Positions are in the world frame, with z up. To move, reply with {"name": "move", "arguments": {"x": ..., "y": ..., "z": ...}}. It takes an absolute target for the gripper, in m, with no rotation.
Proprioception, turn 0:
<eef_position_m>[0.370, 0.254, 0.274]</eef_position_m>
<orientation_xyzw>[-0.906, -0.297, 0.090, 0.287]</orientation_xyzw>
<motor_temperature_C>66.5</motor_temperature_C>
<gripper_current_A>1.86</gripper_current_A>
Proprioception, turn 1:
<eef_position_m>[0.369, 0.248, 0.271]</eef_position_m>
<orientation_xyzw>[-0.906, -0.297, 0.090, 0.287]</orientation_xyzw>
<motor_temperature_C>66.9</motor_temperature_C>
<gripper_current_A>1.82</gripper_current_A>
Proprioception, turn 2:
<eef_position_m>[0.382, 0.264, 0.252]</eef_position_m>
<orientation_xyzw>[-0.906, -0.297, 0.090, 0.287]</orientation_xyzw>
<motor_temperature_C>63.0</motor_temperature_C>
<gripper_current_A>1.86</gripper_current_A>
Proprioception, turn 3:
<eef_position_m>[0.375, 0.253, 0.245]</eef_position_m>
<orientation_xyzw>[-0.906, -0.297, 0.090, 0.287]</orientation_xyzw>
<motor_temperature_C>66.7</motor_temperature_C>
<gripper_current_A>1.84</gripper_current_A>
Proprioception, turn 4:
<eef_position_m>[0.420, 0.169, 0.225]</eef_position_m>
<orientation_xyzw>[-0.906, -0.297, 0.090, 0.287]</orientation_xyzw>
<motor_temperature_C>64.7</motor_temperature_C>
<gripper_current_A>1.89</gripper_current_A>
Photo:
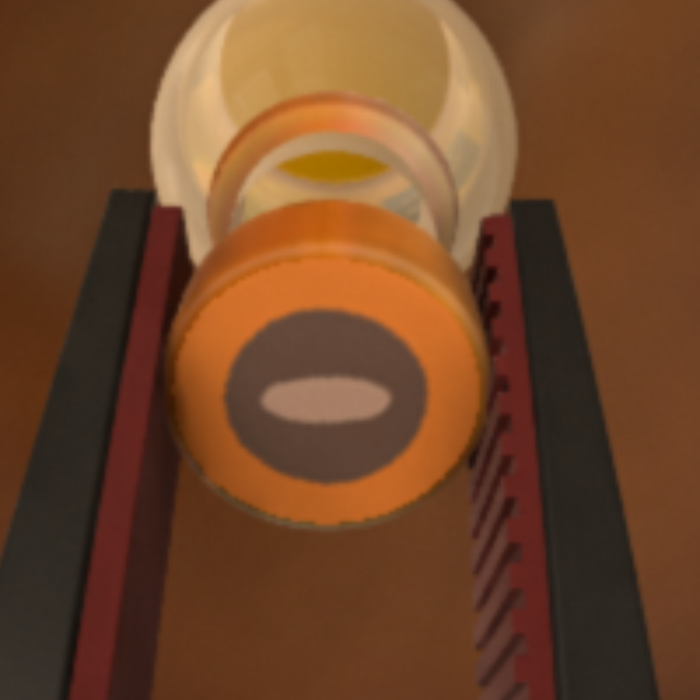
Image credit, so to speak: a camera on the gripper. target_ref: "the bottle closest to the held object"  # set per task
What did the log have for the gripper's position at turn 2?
[0.382, 0.264, 0.252]

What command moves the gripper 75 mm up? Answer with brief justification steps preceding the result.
Now at [0.420, 0.169, 0.225]
Move by [0.000, 0.000, 0.075]
x: 0.420 + 0.000 = 0.420
y: 0.169 + 0.000 = 0.169
z: 0.225 + 0.075 = 0.300
Final answer: {"name": "move", "arguments": {"x": 0.420, "y": 0.169, "z": 0.300}}
